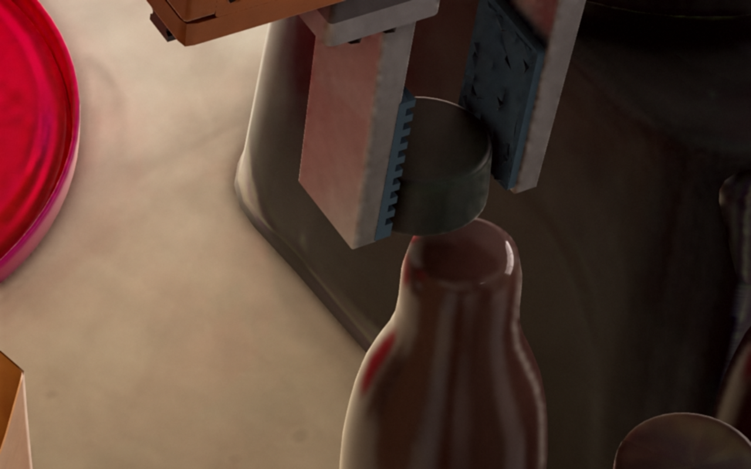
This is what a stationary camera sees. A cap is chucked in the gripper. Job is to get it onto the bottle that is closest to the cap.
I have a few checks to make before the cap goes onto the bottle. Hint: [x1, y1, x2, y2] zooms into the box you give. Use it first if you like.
[220, 20, 520, 320]
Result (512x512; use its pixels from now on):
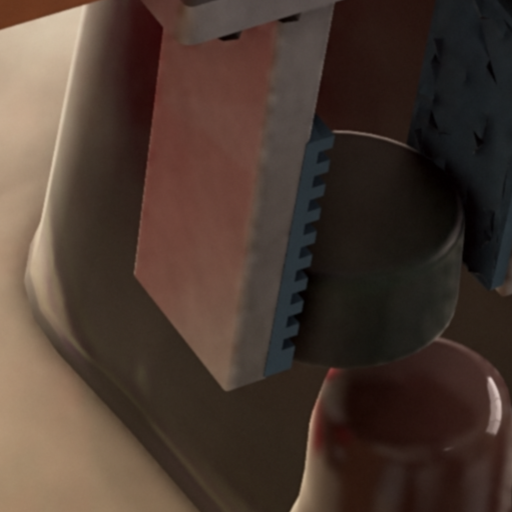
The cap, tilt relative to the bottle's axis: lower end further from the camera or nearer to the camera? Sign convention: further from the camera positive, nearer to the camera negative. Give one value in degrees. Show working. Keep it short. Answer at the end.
If it were straight, the cap would be seen about 46° from end-on
It's seen about 51° from end-on
Its top leans 51 - 46 = 5° further from the camera, so its lower end points nearer to the camera
Answer: -5
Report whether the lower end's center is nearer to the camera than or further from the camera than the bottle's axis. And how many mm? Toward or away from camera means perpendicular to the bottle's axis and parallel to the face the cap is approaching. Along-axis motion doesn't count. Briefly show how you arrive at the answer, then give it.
Lower end at (335, 292), bottle at (417, 389)
Gap along the axis ≈ 13.5 mm
Pushed straight on, it lands at (329, 366)
Its miss has a component of 15.2 px further from the camera
Scale that way ≈ 5.42 px/mm
Offset = 15.2 / 5.42 = 2.8 mm
Answer: Further, 2.8 mm
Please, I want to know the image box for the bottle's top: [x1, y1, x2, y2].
[335, 331, 498, 448]
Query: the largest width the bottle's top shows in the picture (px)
162 px
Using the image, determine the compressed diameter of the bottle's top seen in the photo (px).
114 px
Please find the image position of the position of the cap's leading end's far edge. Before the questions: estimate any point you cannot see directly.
(343, 217)
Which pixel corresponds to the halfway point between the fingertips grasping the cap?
(339, 274)
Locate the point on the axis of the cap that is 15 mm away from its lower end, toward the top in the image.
(342, 202)
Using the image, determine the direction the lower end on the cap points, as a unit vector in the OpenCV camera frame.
[-0.05, 0.76, 0.65]
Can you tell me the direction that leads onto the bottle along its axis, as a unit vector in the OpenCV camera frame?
[-0.05, 0.70, 0.71]
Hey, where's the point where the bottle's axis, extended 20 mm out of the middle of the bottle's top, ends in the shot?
(428, 280)
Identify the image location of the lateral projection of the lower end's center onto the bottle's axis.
(424, 316)
